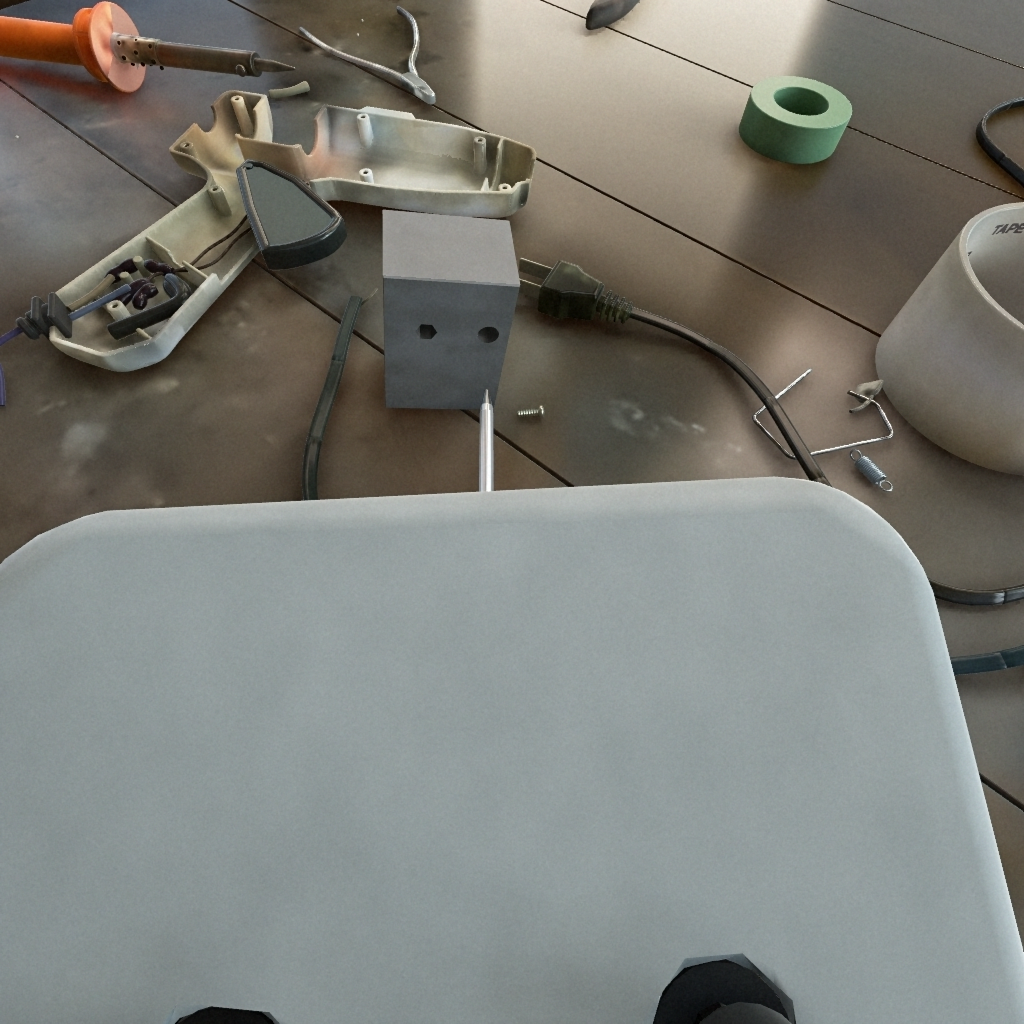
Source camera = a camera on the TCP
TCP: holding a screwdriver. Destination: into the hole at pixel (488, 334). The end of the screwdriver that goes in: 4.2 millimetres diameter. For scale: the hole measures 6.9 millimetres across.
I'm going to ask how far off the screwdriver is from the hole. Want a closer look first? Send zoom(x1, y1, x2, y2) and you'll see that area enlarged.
zoom(400, 290, 580, 470)
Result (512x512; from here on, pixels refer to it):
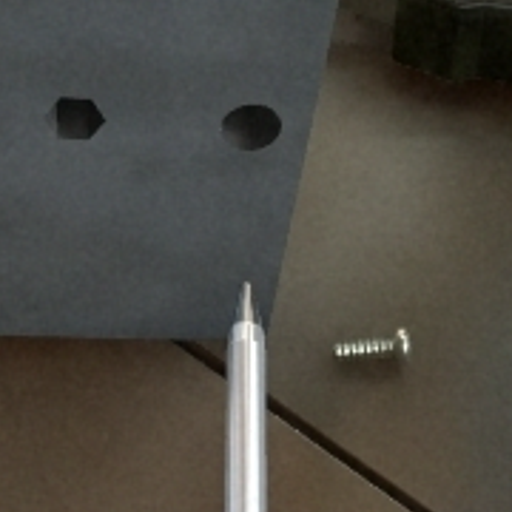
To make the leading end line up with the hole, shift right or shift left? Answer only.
right
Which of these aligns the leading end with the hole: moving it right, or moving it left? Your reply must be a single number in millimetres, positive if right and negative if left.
2.6
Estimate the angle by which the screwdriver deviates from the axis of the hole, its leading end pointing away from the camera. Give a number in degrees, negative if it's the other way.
-1
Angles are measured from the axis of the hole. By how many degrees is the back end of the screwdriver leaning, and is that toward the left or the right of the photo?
5°, toward the left.
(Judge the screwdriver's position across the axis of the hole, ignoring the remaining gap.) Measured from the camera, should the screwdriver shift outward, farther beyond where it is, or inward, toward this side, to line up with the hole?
Inward
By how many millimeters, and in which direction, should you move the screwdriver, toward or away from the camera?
9.5 mm toward the camera
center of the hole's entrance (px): (250, 127)
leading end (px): (246, 284)
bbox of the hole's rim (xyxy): [220, 104, 281, 150]
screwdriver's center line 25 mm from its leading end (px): (246, 467)
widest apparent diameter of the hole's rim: 61 px
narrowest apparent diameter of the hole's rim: 46 px
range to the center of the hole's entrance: 20.3 cm
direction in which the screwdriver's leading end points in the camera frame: [-0.02, -0.87, 0.49]
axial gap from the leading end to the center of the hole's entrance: 14.6 mm
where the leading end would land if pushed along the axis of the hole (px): (235, 190)
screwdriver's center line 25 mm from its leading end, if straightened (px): (266, 463)
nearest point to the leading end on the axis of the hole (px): (262, 223)
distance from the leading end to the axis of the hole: 9.8 mm
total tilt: 5°
